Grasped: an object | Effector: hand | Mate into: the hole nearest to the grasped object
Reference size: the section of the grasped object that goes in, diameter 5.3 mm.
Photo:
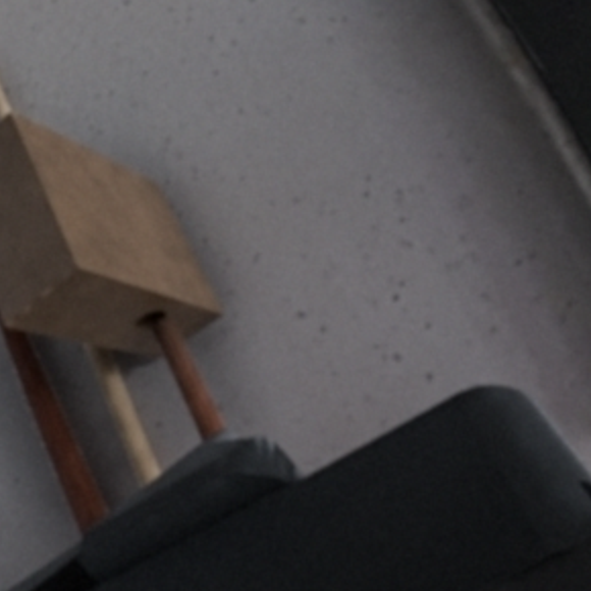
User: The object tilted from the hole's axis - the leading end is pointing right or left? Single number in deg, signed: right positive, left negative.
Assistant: 0

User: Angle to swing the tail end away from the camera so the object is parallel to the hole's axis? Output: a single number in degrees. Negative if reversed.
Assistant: -1
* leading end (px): [161, 323]
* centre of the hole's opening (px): [149, 320]
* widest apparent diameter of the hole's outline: 37 px
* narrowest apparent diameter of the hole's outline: 15 px
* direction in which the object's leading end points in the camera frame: [-0.40, -0.89, 0.24]
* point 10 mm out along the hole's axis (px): [169, 363]
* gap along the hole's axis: 0.8 mm
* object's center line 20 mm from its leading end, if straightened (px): [201, 410]
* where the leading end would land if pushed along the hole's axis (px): [159, 320]
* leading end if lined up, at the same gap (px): [151, 324]
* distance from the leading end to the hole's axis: 2.5 mm
